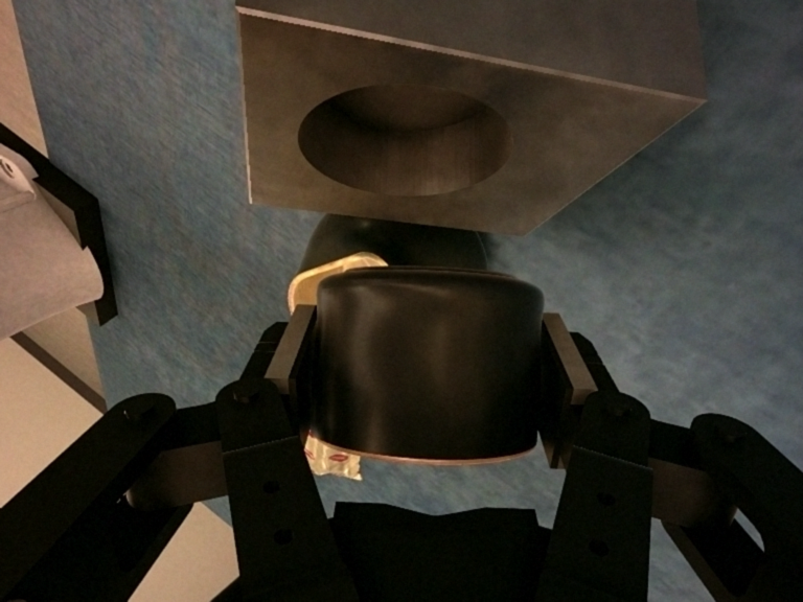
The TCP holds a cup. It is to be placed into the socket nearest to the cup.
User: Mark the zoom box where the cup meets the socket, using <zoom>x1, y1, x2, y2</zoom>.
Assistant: <zoom>180, 90, 680, 590</zoom>
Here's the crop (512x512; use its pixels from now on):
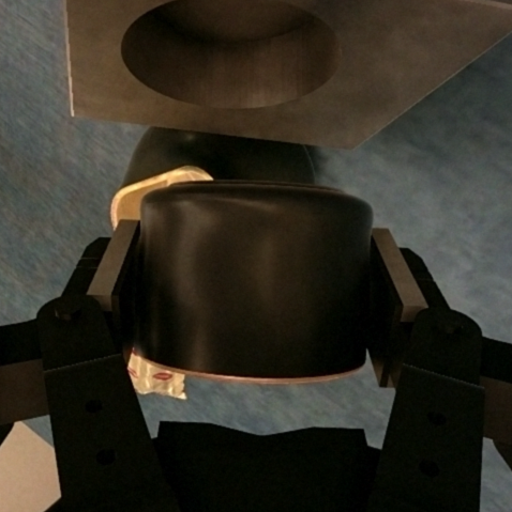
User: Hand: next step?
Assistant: Tilt the cup's rear end 12° nearer to the camera, pivoting on its leading end. Move the cup 7.3 mm to the left. Then guide it straight in.
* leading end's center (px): [256, 189]
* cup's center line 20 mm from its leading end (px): [253, 269]
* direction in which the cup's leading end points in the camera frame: [0.04, -1.00, 0.04]
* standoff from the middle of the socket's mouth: 35.5 mm
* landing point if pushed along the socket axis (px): [258, 61]
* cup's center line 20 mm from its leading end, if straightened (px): [255, 268]
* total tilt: 12°
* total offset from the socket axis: 7.4 mm
